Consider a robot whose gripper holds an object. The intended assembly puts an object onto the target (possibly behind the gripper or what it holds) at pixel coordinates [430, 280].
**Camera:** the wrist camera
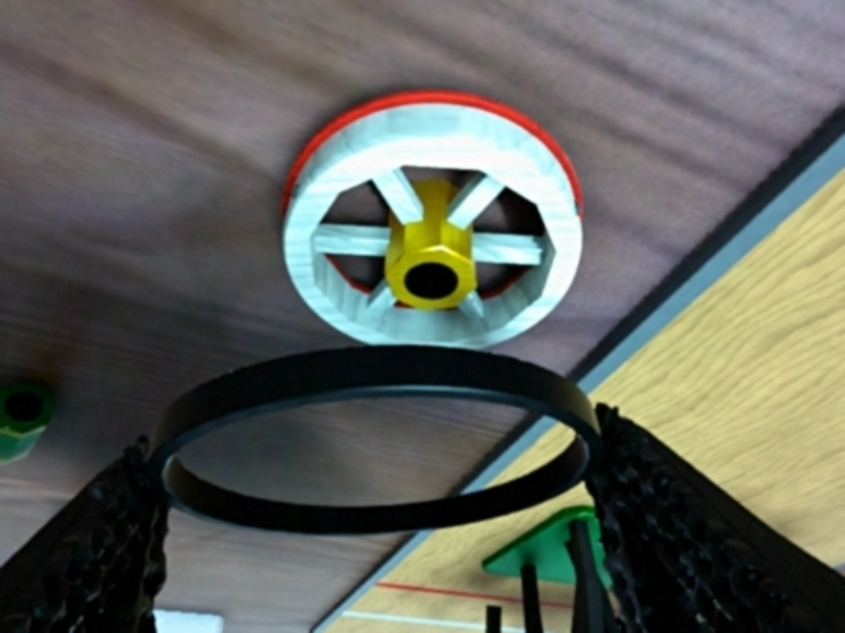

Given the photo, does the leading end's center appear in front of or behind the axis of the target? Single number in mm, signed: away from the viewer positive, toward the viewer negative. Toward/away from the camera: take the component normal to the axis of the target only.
1.7
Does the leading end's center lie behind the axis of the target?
Yes
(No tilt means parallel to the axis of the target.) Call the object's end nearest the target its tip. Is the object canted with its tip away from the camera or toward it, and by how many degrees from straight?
Tip toward the camera, 6°
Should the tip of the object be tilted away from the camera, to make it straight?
Yes
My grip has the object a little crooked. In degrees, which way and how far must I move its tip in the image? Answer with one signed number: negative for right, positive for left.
-5°
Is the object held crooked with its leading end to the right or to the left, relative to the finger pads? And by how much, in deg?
0°
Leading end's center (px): (381, 451)
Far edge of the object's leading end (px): (383, 507)
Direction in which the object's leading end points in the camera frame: [-0.07, -0.83, 0.56]
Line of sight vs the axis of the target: 46°
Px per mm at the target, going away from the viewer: 3.2
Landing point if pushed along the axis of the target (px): (393, 284)
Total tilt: 8°
